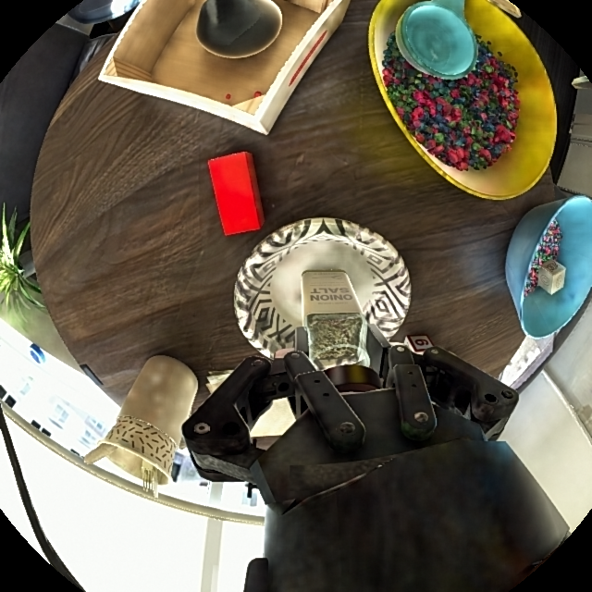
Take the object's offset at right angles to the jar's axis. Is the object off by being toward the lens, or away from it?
Away from the lens, 3.1 mm.

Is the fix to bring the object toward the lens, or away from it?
Toward the lens, 3.1 mm.

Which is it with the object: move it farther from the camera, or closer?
Move it closer to the camera, 3.1 mm.

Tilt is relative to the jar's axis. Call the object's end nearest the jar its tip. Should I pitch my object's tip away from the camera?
Yes.

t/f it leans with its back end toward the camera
false

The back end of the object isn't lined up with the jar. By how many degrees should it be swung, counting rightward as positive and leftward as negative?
+2°
